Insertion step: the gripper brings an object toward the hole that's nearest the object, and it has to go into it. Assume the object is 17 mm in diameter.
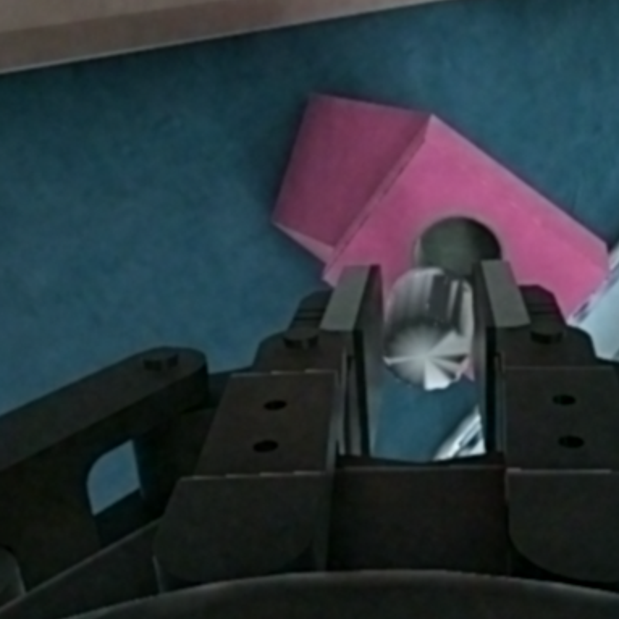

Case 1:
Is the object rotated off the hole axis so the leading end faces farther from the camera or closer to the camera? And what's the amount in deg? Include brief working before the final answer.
Leading end at (432,305)
10 mm back along its center line: (428,332)
If it were straight, that would be at (427,331)
The difference has a component of 1.0 px farther from the camera
At about 4.73 px/mm, that's 1.0 / 4.73 = 0.2 mm
Its tail end leans asin(0.2 / 10) = 1° that way, so its leading end points closer to the camera
Answer: 1° closer
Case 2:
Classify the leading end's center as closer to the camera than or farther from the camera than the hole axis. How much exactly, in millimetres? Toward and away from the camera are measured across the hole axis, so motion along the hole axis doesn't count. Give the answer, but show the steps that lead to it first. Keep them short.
Leading end at (432,305), hole at (458,257)
Gap along the axis ≈ 28.2 mm
Pushed straight in, it lands at (444,244)
Its miss has a component of 10.7 px closer to the camera
Scale that way ≈ 4.17 px/mm
Offset = 10.7 / 4.17 = 2.6 mm
Answer: 2.6 mm closer
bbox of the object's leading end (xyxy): [389, 265, 477, 342]
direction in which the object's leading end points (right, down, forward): [0.12, -0.56, 0.82]
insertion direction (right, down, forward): [0.13, -0.54, 0.83]
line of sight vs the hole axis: 25°
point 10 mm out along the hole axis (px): (455,277)
